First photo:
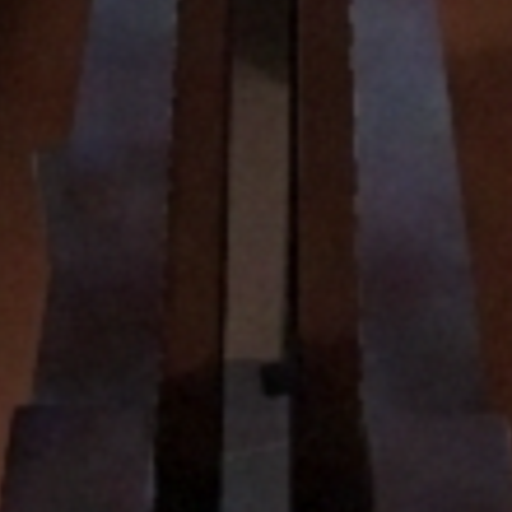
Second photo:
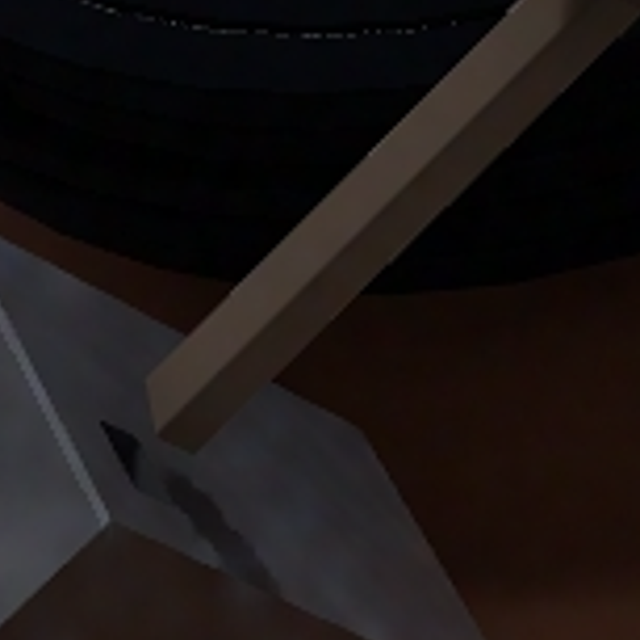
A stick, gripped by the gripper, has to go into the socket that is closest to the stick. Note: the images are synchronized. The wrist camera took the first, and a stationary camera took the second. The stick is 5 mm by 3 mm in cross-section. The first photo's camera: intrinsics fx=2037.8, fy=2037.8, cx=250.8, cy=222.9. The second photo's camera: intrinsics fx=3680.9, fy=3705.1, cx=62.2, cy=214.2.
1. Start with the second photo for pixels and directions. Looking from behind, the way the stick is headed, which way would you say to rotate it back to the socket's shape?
Counterclockwise.
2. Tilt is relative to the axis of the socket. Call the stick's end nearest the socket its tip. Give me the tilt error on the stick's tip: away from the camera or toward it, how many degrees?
Away from the camera, 11°
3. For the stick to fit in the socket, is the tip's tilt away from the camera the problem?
Yes
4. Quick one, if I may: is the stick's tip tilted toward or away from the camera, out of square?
Away
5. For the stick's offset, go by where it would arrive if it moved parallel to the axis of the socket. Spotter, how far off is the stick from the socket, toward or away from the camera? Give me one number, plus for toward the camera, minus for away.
-4 mm
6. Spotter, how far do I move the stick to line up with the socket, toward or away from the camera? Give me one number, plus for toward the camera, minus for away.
+4 mm
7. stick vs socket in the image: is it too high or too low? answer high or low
high
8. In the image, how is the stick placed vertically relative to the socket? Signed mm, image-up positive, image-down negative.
+1 mm
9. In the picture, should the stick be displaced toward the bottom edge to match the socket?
Yes
